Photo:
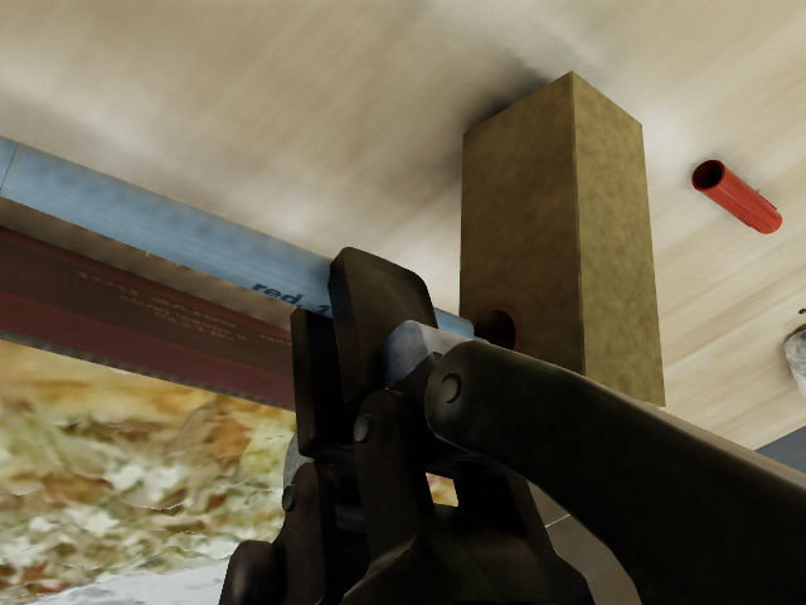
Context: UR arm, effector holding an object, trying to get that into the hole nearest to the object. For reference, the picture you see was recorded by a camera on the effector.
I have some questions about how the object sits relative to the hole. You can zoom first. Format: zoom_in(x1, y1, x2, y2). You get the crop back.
zoom_in(400, 250, 560, 410)
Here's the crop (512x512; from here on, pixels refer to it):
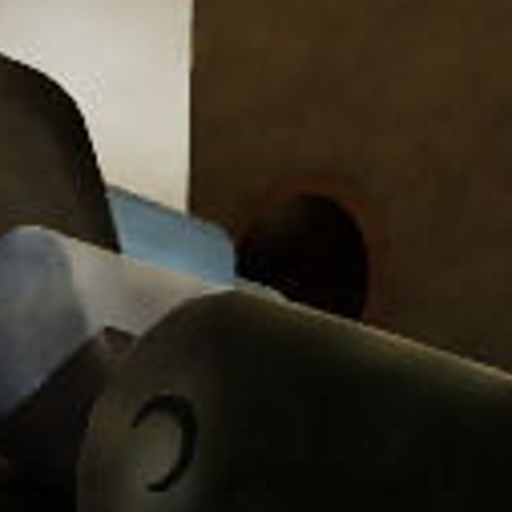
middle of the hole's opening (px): (294, 288)
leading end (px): (282, 311)
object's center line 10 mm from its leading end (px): (188, 276)
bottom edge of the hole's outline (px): (267, 382)
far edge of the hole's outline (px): (228, 269)
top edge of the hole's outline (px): (320, 194)
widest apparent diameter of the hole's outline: 194 px
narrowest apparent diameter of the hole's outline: 139 px
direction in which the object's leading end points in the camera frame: [0.79, 0.30, 0.53]
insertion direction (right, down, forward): [0.77, 0.24, 0.59]
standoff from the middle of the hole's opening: 2.6 mm
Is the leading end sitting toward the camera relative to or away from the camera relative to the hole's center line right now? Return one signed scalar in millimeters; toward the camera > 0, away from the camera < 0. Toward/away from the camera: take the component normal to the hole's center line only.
2.1
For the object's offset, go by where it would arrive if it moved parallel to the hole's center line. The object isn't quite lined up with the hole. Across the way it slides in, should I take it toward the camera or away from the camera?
away
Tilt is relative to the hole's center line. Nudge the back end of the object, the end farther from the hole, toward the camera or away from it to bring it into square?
Toward the camera
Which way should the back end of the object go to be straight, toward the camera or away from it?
Toward the camera, by 4.1°.
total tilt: 5.3°
